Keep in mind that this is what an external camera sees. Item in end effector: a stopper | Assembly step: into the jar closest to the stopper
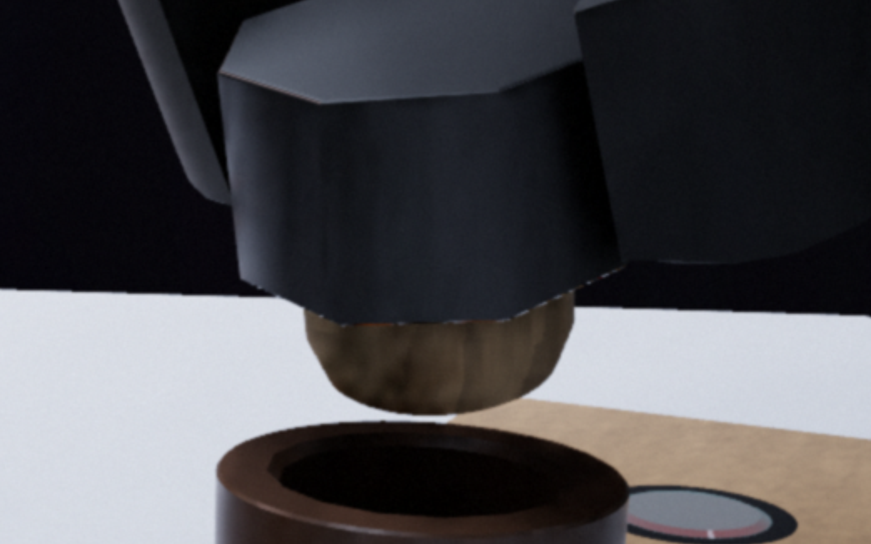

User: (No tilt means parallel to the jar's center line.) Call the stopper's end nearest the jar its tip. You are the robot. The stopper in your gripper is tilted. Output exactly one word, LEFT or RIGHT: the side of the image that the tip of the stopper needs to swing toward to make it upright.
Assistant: LEFT
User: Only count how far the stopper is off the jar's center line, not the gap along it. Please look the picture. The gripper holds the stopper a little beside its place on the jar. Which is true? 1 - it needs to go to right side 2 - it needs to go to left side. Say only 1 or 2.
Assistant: 2
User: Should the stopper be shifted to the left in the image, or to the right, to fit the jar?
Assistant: It should be shifted to the left.
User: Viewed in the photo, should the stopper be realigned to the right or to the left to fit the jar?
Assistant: Left
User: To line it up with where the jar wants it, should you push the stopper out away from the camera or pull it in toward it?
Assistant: Pull in
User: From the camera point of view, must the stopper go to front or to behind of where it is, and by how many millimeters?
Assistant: To front, 3.2 mm
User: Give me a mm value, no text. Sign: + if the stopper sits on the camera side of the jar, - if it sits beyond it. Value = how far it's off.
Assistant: -3.2
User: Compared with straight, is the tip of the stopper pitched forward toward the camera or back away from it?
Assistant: The tip is pitched back away from the camera.
